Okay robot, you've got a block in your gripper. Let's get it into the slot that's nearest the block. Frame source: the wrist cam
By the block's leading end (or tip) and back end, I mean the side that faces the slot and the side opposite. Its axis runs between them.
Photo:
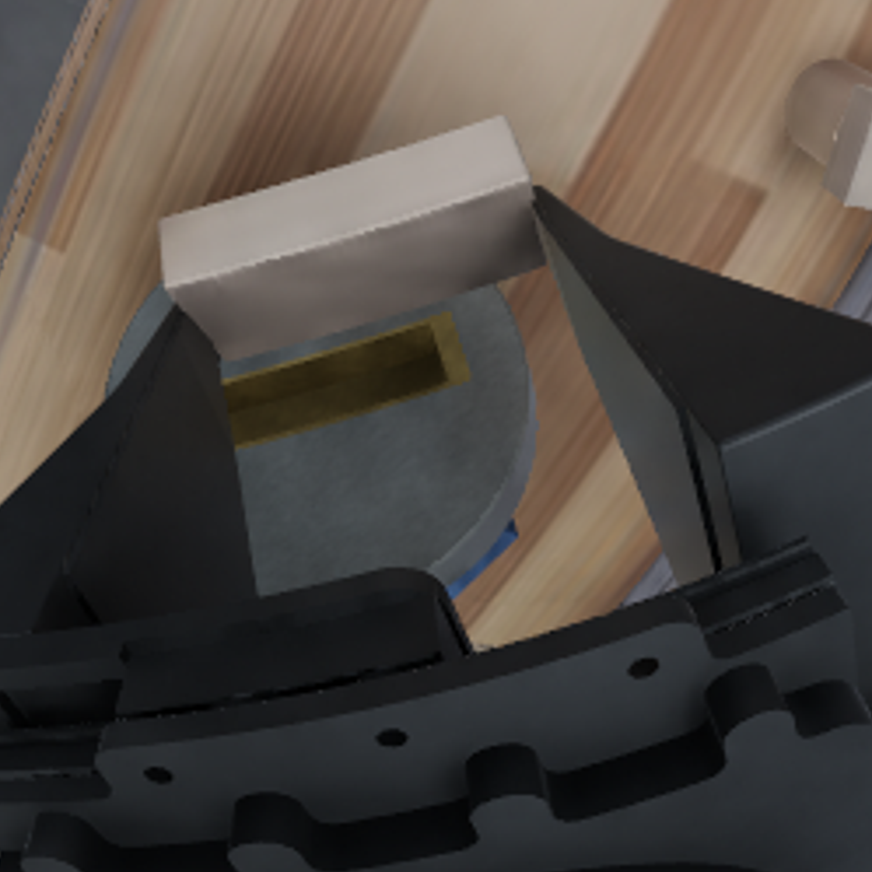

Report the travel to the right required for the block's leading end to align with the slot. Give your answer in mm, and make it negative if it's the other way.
-24.0
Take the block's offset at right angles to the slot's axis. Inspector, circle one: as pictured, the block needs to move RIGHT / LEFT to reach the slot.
Left
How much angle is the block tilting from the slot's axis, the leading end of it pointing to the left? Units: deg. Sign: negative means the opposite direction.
-0.6
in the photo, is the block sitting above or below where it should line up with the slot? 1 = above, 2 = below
1
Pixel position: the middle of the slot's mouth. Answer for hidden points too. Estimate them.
[303, 393]
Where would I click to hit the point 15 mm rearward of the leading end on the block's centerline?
[357, 245]
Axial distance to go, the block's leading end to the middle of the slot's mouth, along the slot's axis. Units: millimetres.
37.4 mm
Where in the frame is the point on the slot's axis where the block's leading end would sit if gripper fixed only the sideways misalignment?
[246, 327]
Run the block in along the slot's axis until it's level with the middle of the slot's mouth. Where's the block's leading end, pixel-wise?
[415, 360]
